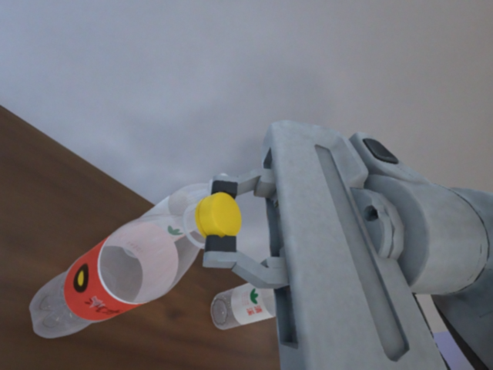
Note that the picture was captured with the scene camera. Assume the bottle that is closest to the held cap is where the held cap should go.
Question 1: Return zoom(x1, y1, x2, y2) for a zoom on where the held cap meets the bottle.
zoom(160, 170, 260, 270)
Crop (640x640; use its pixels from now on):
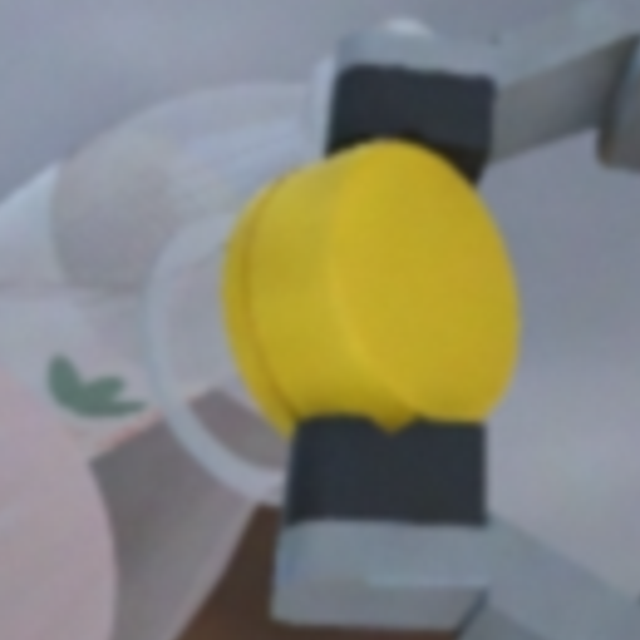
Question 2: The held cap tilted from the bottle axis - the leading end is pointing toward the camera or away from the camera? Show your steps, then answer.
Leading end at (333, 314)
10 mm back along its center line: (404, 289)
If it were straight, that would be at (403, 274)
The difference has a component of 4.8 px toward the camera
At about 5.33 px/mm, that's 4.8 / 5.33 = 0.9 mm
Its tail end leans asin(0.9 / 10) = 5° that way, so its leading end points away from the camera
=> Away
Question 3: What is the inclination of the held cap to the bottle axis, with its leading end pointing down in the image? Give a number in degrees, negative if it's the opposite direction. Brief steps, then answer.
Leading end at (333, 314)
10 mm back along its center line: (404, 289)
If it were straight, that would be at (403, 274)
The difference has a component of 13.9 px down in the image
At about 9.77 px/mm, that's 13.9 / 9.77 = 1.4 mm
Its tail end leans asin(1.4 / 10) = 8° that way, so its leading end points up in the image
=> -8
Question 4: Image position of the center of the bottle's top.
(275, 347)
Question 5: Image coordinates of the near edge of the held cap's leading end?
(235, 369)
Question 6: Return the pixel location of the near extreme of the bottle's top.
(177, 405)
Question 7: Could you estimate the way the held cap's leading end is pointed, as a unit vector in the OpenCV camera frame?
[-0.82, 0.35, 0.46]
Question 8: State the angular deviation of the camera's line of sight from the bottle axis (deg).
51°
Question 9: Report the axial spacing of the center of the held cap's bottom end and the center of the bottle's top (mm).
8.8 mm
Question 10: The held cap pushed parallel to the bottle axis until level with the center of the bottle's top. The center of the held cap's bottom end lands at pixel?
(276, 348)
